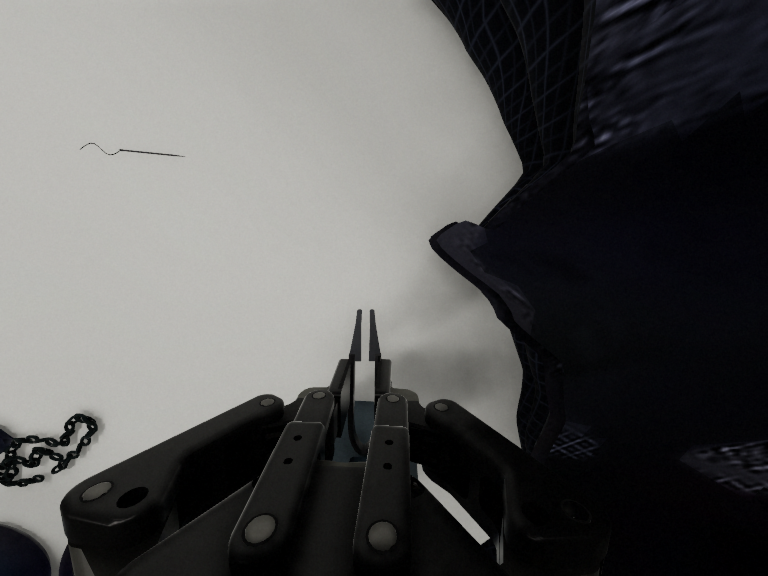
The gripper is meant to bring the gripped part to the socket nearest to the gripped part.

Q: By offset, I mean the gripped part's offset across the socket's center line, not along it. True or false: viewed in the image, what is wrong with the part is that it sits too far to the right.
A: False
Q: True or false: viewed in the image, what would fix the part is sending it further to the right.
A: True
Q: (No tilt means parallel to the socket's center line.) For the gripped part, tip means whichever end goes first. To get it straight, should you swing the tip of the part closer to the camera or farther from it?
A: farther
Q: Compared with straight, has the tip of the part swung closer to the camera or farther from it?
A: closer
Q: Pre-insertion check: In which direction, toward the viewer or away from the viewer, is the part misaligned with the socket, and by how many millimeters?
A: Away from the viewer, 7.5 mm
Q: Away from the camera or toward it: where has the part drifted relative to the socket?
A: Away from it
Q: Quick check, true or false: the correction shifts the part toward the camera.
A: True
